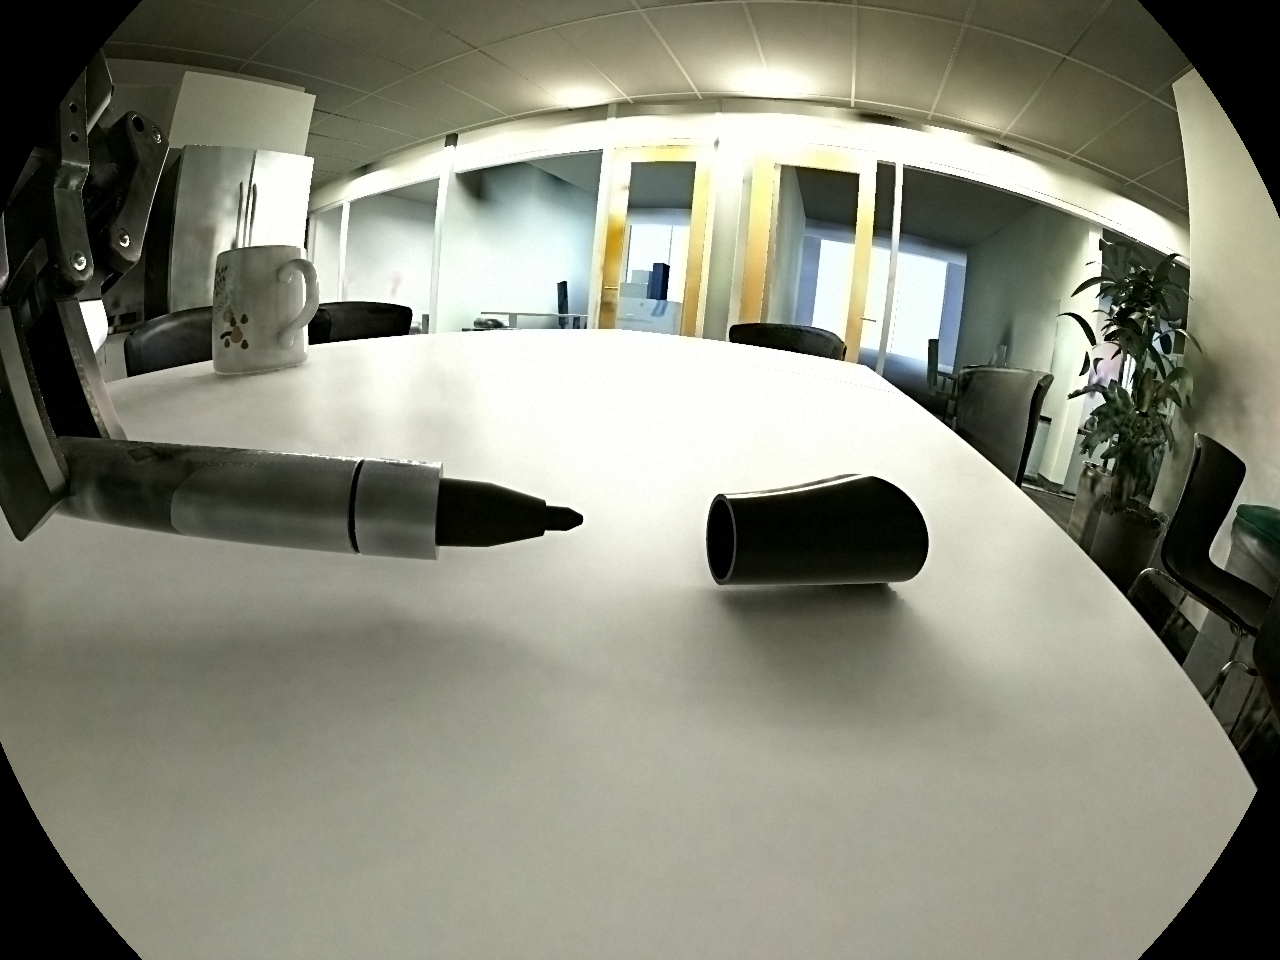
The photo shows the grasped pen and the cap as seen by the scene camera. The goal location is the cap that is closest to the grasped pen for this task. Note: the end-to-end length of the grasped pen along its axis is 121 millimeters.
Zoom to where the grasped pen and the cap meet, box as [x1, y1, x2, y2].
[400, 310, 820, 730]
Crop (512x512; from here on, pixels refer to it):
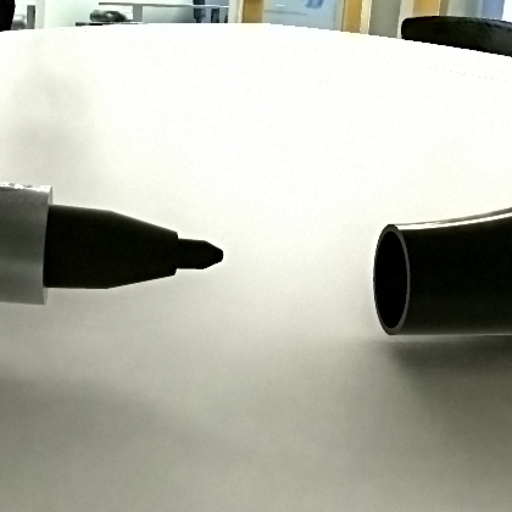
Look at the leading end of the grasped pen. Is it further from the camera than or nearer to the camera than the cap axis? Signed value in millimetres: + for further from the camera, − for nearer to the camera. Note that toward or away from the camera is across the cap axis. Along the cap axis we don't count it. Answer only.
2.4
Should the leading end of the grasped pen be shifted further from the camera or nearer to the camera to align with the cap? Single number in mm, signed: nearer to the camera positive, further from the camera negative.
2.4
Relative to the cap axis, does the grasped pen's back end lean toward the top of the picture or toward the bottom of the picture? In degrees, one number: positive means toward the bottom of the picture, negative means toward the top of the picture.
-2
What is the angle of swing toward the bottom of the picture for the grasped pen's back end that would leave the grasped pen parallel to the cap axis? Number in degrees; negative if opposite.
2
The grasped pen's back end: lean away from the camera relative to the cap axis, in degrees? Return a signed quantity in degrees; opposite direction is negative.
-11
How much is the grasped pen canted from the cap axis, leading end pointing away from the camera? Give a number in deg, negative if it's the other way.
11
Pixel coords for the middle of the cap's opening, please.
[390, 279]
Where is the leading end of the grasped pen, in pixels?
[223, 255]
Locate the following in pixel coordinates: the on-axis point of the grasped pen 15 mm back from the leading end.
[113, 249]
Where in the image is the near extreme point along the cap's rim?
[407, 280]
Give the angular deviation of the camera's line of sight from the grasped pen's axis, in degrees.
76°
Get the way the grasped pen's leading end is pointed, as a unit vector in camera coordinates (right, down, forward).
[0.94, 0.07, 0.34]
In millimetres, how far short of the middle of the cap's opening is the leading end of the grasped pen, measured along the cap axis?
22.9 mm
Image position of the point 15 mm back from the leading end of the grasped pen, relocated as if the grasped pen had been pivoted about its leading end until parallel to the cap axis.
[114, 253]
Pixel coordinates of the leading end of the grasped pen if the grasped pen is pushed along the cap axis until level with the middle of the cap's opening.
[384, 256]
